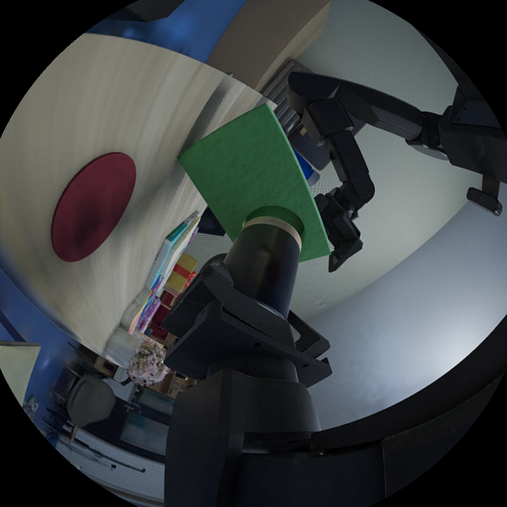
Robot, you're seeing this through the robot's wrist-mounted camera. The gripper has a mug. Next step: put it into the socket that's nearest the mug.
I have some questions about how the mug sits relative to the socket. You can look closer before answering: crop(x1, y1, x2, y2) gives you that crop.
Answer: crop(200, 140, 350, 290)
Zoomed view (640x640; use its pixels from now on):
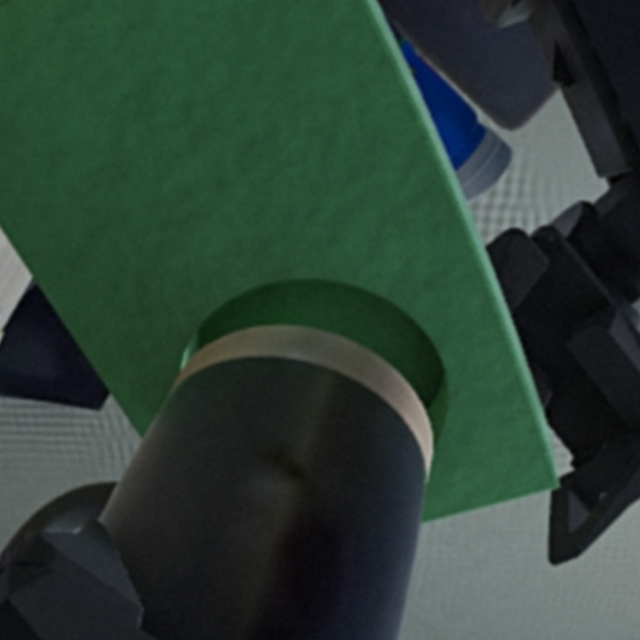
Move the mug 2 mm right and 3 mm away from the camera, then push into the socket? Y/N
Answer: No. That move goes the wrong way. Tilt the mug's back end 5 deg right and 8 deg towards the camera, pivoting on its leading end. Move the mug 2 mm right and 3 mm towards the camera. Then guide it straight in.
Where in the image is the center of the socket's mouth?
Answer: [312, 399]
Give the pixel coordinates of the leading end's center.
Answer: [301, 426]
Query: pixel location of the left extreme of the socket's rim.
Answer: [179, 374]
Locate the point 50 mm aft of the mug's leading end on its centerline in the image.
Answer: [255, 559]
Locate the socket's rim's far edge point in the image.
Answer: [291, 500]
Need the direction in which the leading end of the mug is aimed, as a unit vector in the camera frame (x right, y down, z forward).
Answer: [0.29, -0.71, 0.64]
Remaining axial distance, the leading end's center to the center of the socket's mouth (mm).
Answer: 10 mm
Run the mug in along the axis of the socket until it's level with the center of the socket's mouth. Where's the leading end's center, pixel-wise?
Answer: [305, 407]
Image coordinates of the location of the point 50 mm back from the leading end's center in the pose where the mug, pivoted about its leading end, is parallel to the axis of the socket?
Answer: [276, 545]
